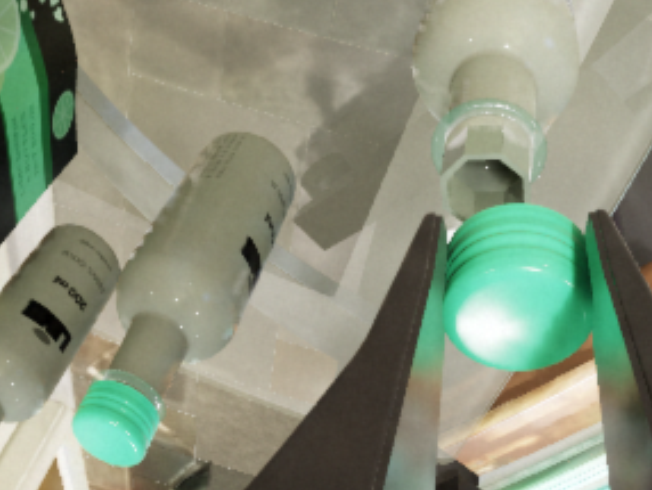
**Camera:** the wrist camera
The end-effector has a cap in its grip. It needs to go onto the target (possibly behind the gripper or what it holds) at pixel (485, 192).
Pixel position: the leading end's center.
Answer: [517, 260]
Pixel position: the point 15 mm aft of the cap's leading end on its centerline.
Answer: [518, 318]
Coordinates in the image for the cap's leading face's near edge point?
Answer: [521, 202]
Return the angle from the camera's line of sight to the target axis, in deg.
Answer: 33°
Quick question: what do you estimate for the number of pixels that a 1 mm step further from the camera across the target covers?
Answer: 3.9
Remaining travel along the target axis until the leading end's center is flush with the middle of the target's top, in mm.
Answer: 29.8 mm
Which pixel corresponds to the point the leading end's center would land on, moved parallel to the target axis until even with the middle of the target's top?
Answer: [519, 172]
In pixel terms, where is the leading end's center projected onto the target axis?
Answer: [478, 281]
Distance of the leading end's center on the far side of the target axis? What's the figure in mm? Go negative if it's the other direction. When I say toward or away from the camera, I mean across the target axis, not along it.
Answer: -5.2
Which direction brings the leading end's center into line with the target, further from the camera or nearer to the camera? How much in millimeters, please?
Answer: Further, 5.2 mm
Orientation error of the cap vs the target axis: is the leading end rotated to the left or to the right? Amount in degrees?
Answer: Left, 1°
